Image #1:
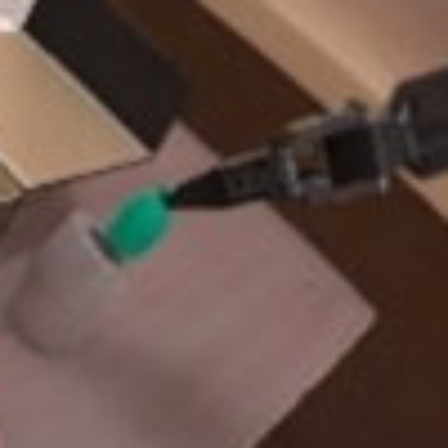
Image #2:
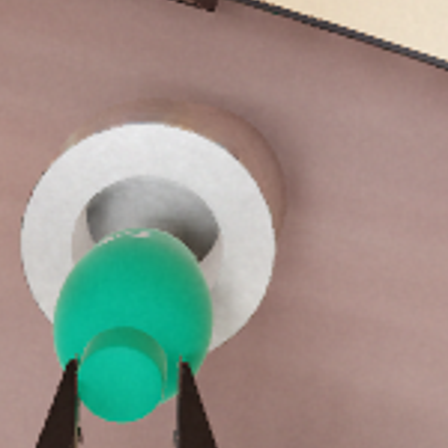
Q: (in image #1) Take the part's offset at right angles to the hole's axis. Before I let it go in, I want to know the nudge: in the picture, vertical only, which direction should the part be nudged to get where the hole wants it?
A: Up
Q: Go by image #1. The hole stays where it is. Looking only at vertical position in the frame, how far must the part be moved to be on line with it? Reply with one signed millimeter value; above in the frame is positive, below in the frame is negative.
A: +4.8 mm
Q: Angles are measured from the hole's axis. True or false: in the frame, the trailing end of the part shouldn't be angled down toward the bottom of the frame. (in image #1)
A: True
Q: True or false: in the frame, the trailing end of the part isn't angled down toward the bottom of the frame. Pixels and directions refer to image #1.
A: False
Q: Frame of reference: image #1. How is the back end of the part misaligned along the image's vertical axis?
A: Tilted down
